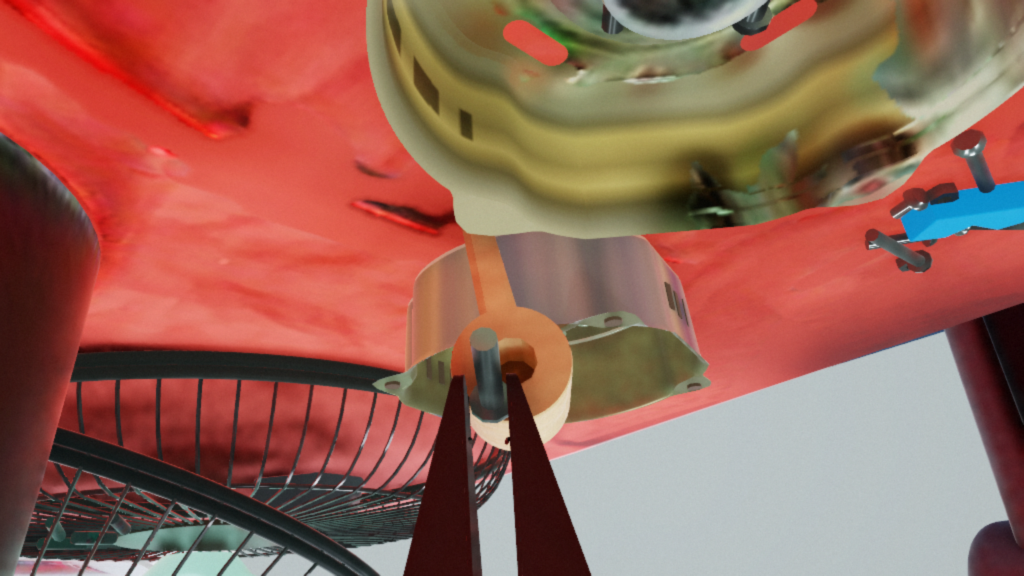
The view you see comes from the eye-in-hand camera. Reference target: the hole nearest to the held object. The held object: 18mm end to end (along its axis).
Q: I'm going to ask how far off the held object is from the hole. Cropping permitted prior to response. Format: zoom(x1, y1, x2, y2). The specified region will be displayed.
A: zoom(340, 246, 670, 576)
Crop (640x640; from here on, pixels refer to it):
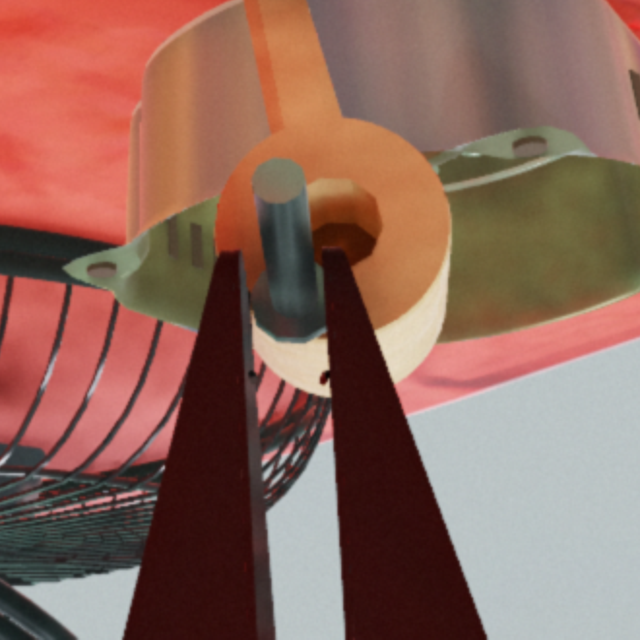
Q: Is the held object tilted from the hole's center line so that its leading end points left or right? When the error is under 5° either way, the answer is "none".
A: none
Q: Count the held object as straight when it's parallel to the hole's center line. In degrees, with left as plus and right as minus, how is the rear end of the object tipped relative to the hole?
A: -3°
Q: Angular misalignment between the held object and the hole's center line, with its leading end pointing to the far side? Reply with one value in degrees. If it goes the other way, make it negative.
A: -10
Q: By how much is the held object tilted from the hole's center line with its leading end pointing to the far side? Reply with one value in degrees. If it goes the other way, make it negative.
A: -10
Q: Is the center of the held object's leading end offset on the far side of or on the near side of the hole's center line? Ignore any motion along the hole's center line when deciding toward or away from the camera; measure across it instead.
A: Near side
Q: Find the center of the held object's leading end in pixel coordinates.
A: (296,313)
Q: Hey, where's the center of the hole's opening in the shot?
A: (332,223)
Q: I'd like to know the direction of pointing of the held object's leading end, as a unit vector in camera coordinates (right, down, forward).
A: [0.04, 0.60, 0.80]
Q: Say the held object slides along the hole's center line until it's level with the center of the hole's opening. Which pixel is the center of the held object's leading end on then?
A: (306,346)
